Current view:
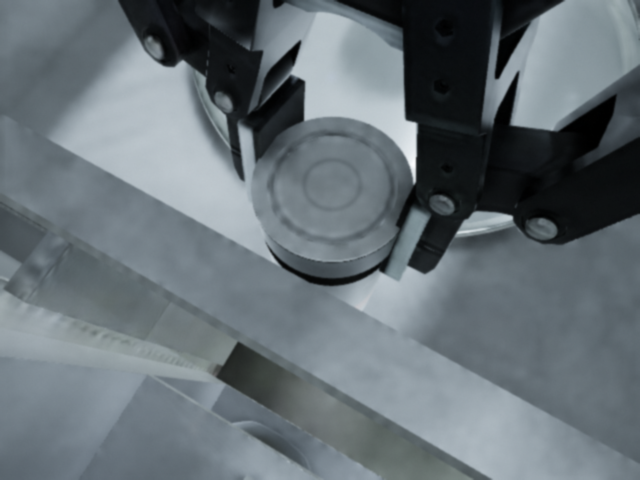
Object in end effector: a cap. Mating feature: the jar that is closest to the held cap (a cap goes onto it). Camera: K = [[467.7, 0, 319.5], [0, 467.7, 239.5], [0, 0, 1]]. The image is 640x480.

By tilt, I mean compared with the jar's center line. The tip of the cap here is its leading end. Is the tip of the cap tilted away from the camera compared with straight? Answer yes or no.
no
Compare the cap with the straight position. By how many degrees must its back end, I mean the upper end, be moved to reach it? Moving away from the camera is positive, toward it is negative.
-4°
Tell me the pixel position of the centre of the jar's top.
[330, 217]
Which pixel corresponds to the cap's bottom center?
[332, 207]
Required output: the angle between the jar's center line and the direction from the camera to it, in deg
21°
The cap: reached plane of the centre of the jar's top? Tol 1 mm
No
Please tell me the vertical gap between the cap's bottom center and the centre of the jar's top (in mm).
8.5 mm
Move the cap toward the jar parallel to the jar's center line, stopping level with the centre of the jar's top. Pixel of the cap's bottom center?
[331, 218]
